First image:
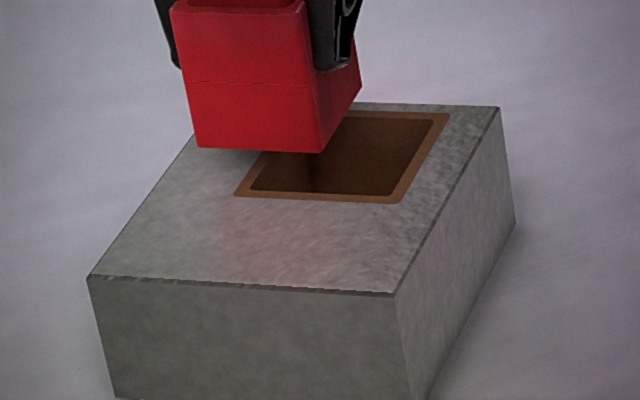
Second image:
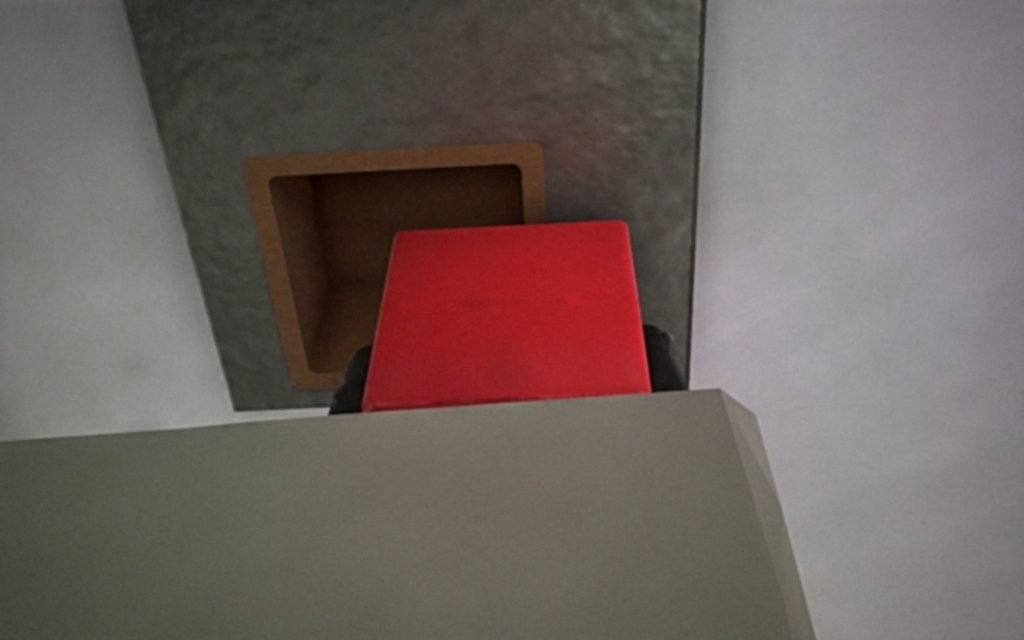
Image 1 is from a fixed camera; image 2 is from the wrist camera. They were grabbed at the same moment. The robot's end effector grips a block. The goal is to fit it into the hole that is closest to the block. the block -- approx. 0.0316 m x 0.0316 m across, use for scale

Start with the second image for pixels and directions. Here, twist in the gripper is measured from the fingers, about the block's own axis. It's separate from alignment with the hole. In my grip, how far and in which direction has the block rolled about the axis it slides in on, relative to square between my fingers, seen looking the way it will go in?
2° clockwise
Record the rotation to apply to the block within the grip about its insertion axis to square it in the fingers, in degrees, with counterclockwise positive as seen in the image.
+2°
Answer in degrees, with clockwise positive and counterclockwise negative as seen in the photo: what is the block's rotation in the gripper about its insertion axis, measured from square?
+2°
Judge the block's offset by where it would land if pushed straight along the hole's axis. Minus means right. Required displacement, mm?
16.1 mm
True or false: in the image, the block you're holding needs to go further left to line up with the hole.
True
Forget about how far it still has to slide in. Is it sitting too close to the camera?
No
